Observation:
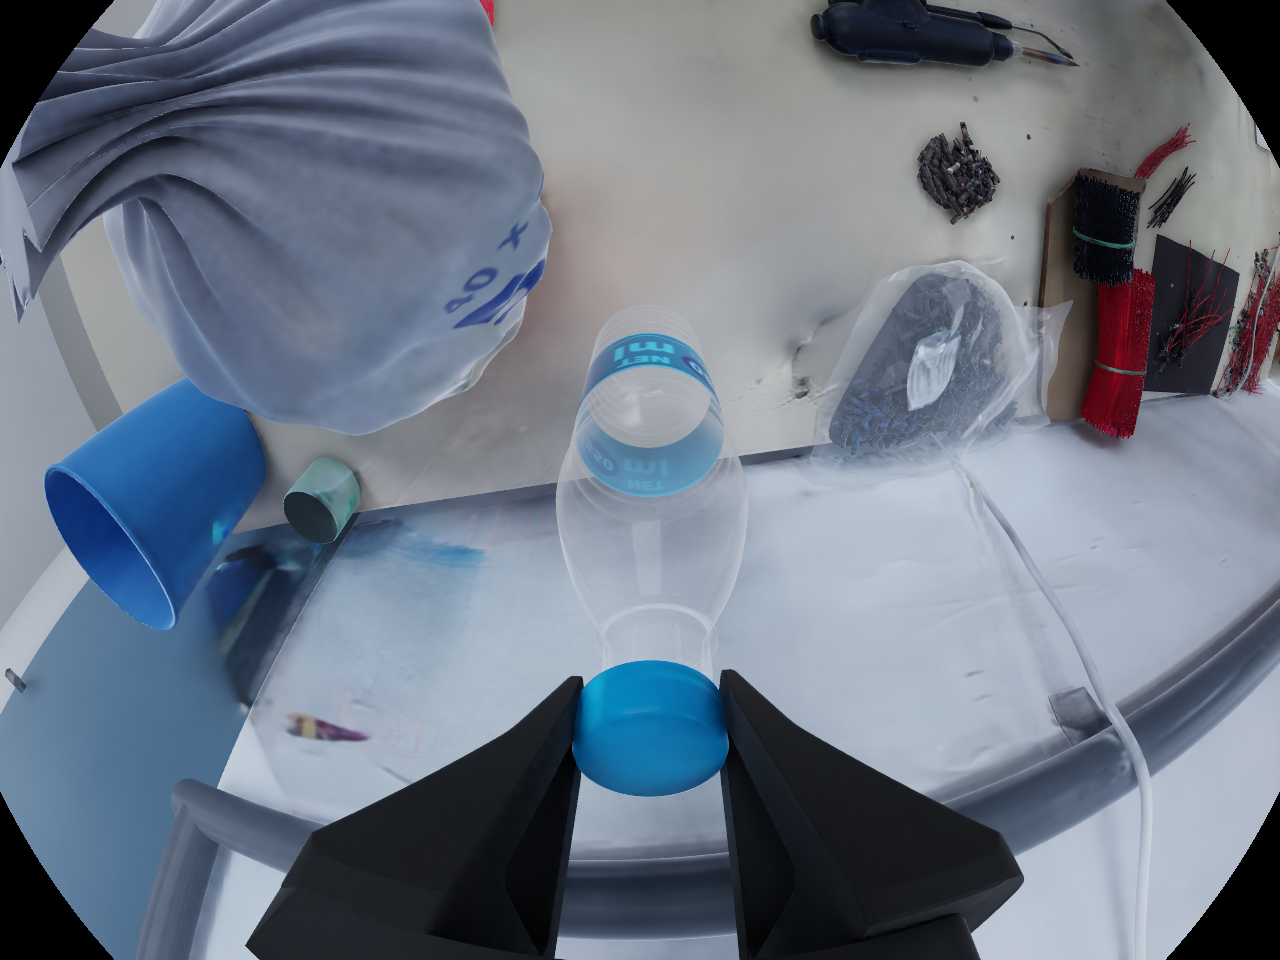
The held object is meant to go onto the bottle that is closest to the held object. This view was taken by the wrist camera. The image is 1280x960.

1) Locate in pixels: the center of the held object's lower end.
(649, 711)

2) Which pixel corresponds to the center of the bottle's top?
(657, 688)

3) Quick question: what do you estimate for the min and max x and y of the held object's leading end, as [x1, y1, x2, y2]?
[577, 658, 722, 753]

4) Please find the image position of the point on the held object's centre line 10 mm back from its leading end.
(650, 745)

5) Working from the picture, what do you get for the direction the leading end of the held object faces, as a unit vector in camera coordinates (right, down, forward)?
[0.00, -0.36, 0.93]

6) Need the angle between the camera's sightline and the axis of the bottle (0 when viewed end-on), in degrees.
59°

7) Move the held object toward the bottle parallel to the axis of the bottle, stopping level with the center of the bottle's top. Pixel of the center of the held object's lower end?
(649, 687)

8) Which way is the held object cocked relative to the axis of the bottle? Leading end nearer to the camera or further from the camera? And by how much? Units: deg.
further, 14°

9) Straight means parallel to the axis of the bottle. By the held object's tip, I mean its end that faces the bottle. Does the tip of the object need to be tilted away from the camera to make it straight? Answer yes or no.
no

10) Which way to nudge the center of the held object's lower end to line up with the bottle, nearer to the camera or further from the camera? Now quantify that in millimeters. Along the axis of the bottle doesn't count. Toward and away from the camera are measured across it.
further, 1 mm

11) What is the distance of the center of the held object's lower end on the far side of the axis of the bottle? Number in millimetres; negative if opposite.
-1
